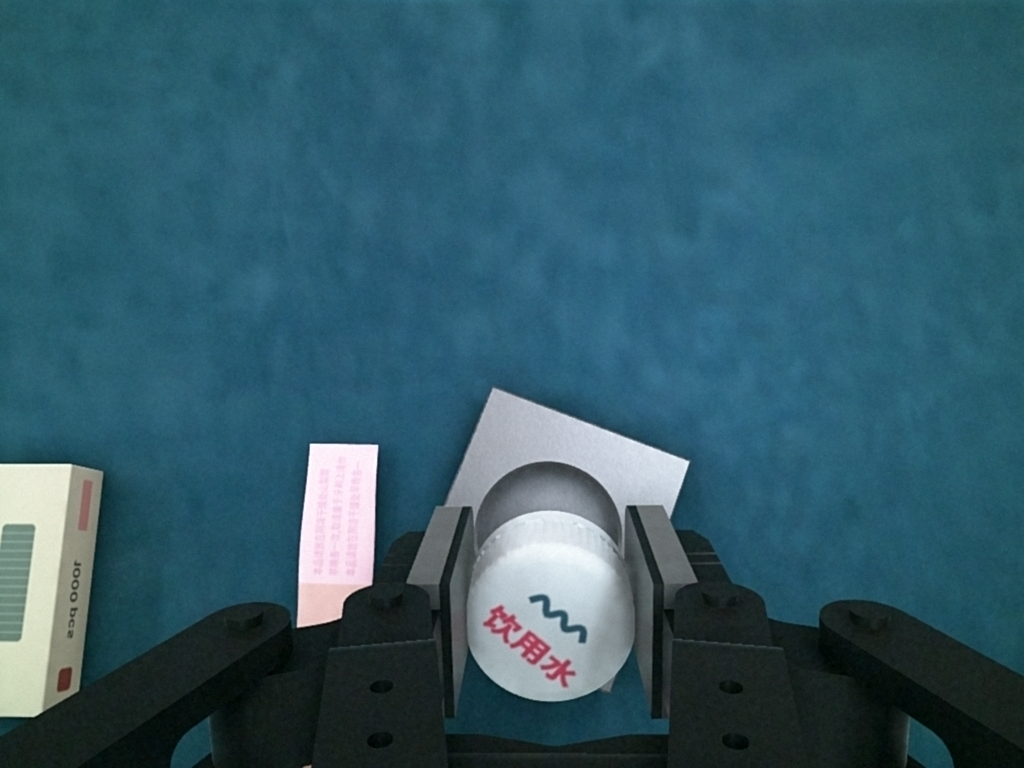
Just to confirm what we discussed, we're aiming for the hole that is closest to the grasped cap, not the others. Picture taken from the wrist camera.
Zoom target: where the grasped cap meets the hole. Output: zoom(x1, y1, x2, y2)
zoom(300, 378, 690, 768)
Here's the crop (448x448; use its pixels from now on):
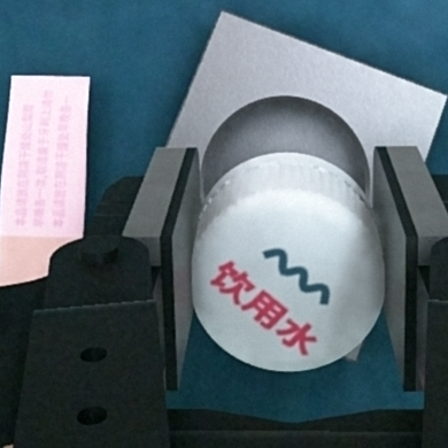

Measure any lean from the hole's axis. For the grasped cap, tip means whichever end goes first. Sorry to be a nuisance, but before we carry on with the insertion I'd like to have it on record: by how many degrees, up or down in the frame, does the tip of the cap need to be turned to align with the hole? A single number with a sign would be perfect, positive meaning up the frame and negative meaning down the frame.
-24°

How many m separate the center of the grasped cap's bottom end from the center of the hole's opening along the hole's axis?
Hard to tell from nearly end-on: about 0.0030 to 0.0220 m. A look from the side would settle it.
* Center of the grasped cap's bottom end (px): (286, 238)
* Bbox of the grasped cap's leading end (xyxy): [196, 153, 377, 320]
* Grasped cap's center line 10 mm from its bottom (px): (287, 266)
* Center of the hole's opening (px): (284, 180)

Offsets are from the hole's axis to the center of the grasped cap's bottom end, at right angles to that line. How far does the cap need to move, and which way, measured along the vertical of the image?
10.3 mm toward the top
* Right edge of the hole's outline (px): (370, 180)
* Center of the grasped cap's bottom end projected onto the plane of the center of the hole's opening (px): (285, 236)
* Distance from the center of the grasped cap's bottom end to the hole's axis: 0.0103 m
